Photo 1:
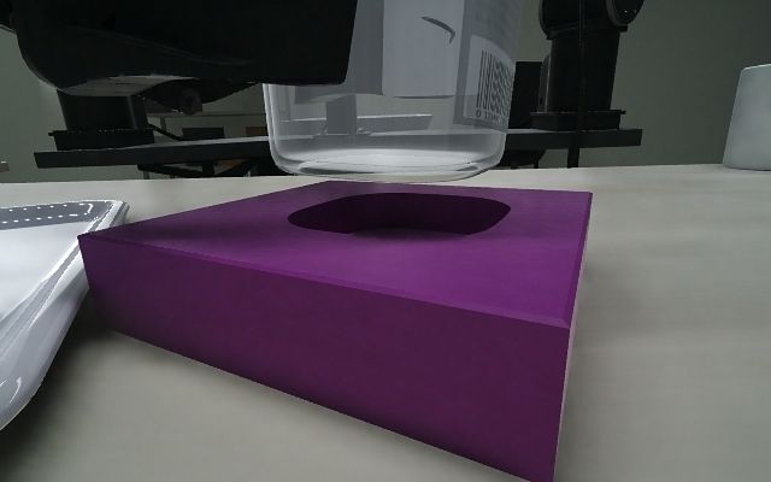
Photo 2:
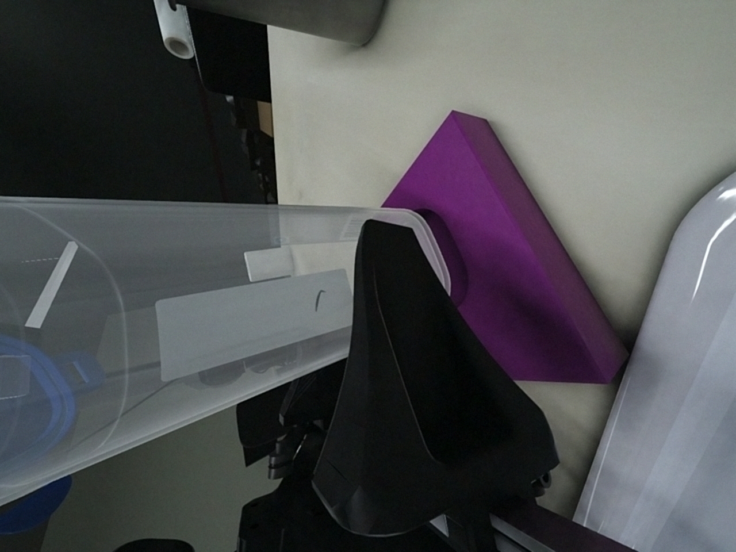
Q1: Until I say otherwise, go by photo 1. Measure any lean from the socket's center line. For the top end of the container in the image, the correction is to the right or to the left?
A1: left
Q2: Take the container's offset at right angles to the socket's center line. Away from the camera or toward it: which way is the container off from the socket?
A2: toward
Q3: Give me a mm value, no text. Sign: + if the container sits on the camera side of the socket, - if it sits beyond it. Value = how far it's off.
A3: 3
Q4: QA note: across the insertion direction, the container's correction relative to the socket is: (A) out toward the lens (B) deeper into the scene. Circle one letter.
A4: B
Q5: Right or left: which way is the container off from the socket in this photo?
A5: It's off to the left.
